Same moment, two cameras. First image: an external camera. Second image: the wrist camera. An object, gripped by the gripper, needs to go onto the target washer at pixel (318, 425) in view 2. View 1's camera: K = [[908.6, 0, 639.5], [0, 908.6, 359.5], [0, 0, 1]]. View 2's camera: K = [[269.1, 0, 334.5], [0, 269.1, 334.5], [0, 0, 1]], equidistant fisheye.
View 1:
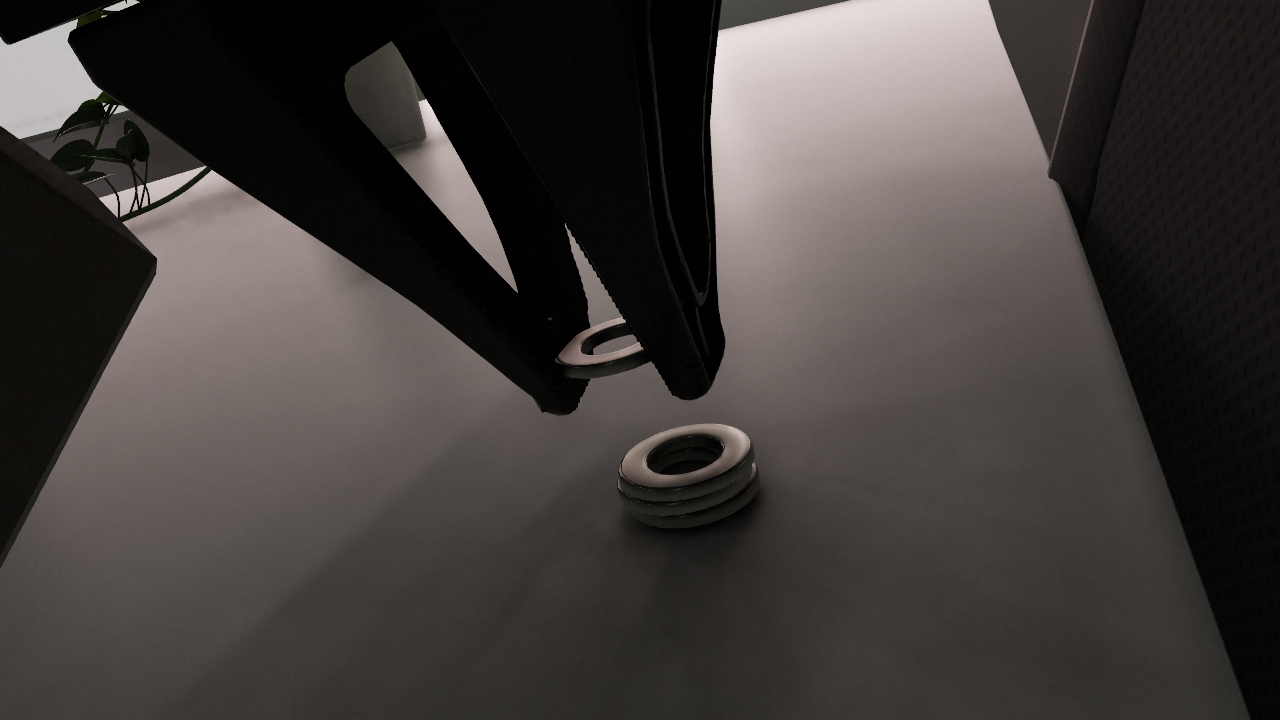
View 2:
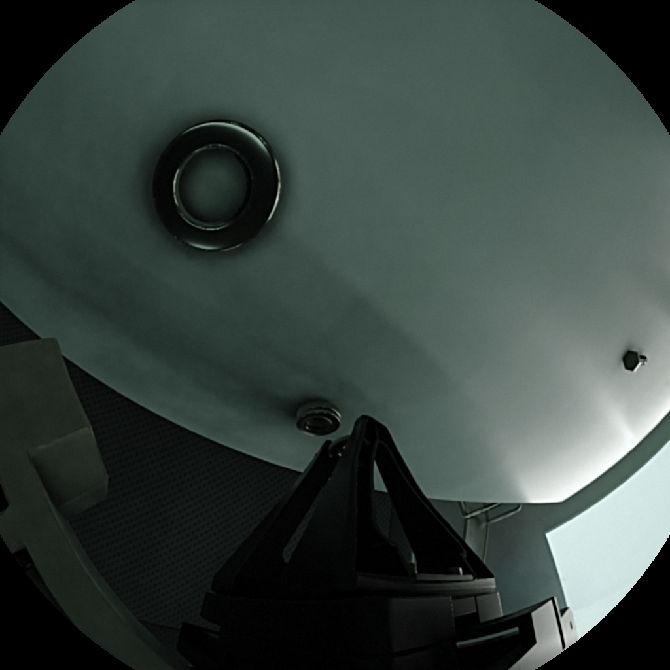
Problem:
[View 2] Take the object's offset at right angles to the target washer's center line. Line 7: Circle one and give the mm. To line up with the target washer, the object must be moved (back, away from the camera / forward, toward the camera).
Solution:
Back, away from the camera, 1.0 mm

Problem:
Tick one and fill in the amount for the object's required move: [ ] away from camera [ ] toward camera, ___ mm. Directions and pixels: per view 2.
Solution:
Away from camera, 1.0 mm

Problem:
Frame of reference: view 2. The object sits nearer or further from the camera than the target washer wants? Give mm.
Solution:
Nearer, 1.0 mm.

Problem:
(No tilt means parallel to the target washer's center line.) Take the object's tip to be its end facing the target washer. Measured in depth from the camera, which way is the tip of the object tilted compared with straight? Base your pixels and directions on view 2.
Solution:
Away from the camera

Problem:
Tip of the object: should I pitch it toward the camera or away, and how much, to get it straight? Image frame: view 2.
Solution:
Toward, 3°

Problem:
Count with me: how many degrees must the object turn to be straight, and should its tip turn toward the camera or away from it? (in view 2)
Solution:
3 degrees, toward the camera.

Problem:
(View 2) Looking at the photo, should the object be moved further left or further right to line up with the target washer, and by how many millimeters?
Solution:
Further left, 13.3 mm
